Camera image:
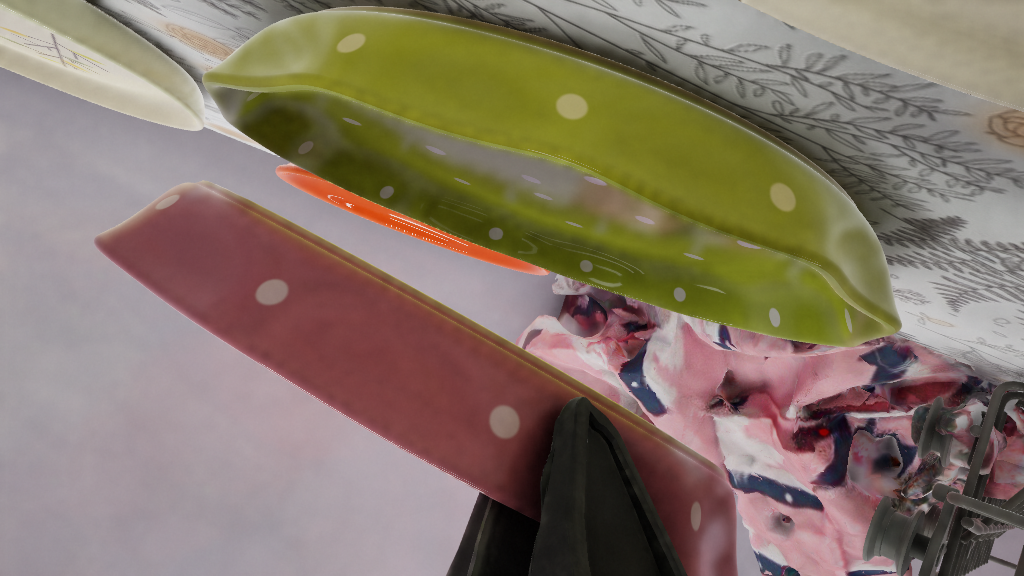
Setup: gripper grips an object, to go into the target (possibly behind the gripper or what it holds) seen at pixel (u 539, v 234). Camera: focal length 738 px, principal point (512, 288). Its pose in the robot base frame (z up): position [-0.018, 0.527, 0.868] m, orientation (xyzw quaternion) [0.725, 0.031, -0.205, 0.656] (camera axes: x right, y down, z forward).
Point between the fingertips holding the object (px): (592, 454)
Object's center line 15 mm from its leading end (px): (441, 372)
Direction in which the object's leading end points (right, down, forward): [0.48, -0.87, 0.11]
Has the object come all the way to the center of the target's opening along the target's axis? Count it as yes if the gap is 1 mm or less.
No
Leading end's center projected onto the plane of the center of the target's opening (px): (504, 223)
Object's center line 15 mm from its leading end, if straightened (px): (449, 375)
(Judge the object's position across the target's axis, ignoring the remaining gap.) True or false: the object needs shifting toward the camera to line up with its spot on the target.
True
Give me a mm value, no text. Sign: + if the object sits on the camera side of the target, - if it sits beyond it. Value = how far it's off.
-5
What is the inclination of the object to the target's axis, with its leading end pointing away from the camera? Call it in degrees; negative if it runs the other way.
2.9
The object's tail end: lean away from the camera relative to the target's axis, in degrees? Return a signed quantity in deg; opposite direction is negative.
-2.9
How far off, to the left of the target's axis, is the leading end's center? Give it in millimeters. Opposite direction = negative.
11
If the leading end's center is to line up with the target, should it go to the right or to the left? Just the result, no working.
Right
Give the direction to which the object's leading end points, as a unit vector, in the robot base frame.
[0.14, -0.09, -0.99]
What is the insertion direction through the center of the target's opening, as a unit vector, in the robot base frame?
[0.00, 0.00, -1.00]
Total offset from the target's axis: 12 mm
